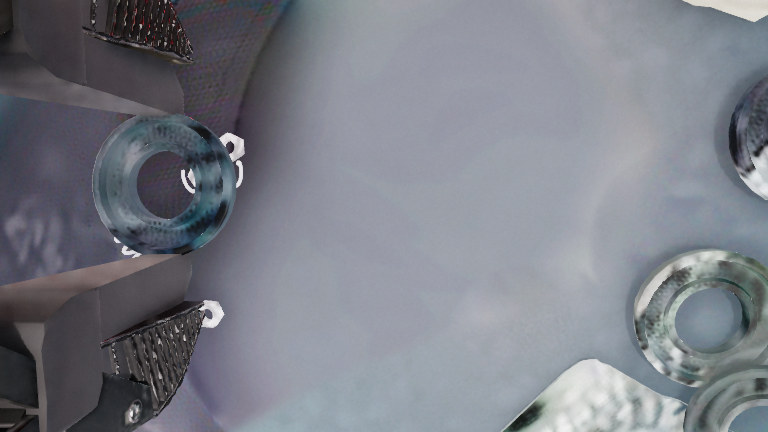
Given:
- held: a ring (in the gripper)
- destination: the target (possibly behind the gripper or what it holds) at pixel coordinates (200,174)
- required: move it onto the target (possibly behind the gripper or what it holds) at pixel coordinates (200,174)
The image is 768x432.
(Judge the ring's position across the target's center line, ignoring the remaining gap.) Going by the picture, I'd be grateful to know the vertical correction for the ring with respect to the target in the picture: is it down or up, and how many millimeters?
Up, 3.3 mm
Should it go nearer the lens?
Yes
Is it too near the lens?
No
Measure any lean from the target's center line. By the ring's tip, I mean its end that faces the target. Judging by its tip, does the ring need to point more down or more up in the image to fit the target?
up
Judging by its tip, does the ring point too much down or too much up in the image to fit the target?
down
